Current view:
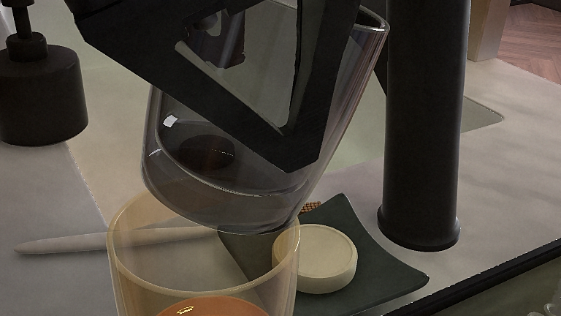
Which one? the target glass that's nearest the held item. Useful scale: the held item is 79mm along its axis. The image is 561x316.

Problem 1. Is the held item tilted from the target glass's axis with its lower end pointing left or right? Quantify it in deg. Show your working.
Lower end at (220, 188)
50 mm back along its center line: (261, 67)
If it were straight, that would be at (217, 64)
The difference has a component of 44.9 px right
At about 2.93 px/mm, that's 44.9 / 2.93 = 15.3 mm
Its back end leans asin(15.3 / 50) = 18° that way, so its lower end points left
So: 18° left
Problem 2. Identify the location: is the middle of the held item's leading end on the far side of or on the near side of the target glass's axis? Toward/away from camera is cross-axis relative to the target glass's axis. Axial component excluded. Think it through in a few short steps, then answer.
Lower end at (220, 188), target glass at (205, 226)
Gap along the axis ≈ 9.7 mm
Pushed straight in, it lands at (220, 209)
Its miss has a component of 16.4 px to the far side
Scale that way ≈ 1.58 px/mm
Offset = 16.4 / 1.58 = 10.4 mm
So: Far side
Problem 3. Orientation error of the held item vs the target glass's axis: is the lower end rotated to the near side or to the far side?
Near side
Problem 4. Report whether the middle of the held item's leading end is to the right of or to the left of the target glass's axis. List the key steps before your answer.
Lower end at (220, 188), target glass at (205, 226)
Gap along the axis ≈ 9.7 mm
Pushed straight in, it lands at (220, 209)
Its miss has a component of 15.8 px right
Scale that way ≈ 2.63 px/mm
Offset = 15.8 / 2.63 = 6.0 mm
So: Right
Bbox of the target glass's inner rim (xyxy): [112, 177, 295, 291]
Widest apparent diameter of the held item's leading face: 163 px
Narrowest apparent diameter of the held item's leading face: 78 px
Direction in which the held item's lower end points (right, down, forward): [-0.33, 0.86, 0.40]
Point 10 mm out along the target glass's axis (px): (204, 204)
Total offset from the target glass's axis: 12.0 mm
